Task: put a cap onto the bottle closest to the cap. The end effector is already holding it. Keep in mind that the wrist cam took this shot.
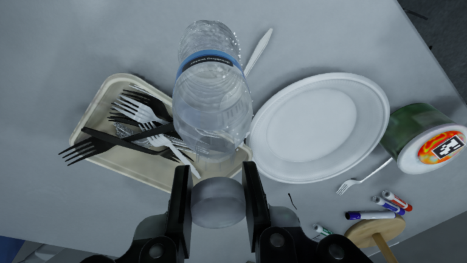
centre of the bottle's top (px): (215, 159)
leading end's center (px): (217, 194)
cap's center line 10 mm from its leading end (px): (218, 210)
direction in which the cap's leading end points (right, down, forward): [-0.11, -0.63, 0.77]
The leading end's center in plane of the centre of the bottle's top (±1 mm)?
no
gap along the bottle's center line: 20.9 mm
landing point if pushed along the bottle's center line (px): (215, 165)
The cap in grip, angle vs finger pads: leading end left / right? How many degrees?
left, 1 degree
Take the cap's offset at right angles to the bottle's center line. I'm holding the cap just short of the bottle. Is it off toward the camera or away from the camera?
It's off away from the camera.
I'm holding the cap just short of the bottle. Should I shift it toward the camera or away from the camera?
I should shift it toward the camera.
